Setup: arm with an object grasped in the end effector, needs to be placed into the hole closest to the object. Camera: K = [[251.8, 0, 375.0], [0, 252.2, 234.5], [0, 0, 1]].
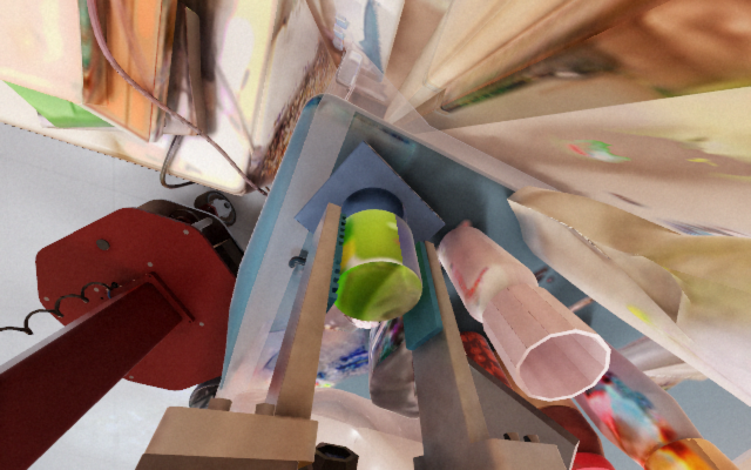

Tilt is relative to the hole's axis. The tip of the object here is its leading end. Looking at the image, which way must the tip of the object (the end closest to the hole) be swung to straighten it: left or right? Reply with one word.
right

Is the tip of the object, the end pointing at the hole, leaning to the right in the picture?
No

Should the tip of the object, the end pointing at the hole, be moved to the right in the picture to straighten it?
Yes

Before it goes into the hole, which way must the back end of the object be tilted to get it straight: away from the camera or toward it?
The back end must be tilted 16° toward the camera.

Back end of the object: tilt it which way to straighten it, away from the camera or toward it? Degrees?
Toward the camera, 16°
